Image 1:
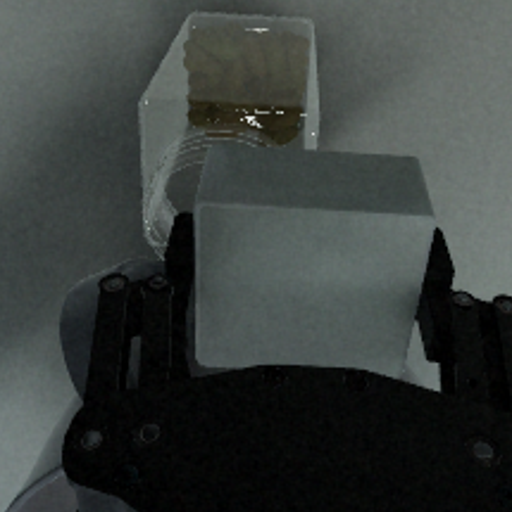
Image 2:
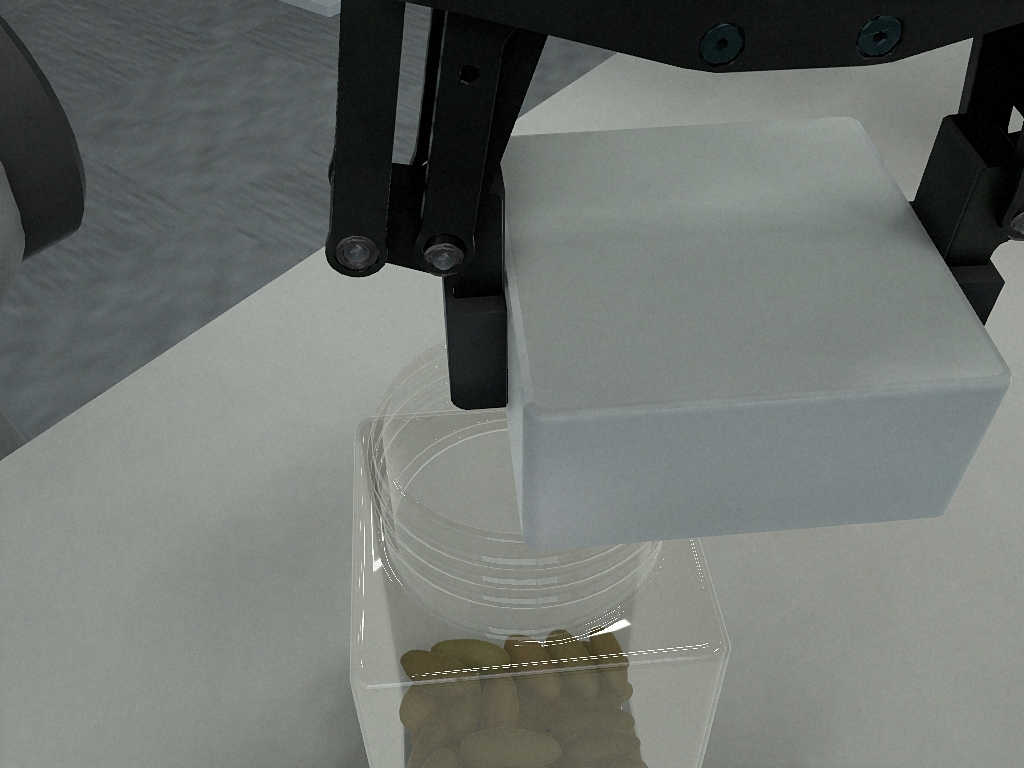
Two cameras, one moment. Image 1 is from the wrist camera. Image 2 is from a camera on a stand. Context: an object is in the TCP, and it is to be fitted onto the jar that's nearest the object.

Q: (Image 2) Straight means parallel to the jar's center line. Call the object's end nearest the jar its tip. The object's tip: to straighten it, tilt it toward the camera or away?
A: Toward, by 4°.
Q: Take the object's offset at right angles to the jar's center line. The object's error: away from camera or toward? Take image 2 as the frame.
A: Away from the camera.
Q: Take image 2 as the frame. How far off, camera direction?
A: 7.3 mm too far from the camera.
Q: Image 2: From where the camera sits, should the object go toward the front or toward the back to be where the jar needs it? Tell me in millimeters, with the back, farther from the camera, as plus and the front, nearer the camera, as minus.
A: -7.3 mm
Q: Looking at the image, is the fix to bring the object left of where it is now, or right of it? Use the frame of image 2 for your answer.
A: The fix is to bring it left.
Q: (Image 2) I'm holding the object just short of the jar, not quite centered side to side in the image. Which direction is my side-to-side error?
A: Rightward.
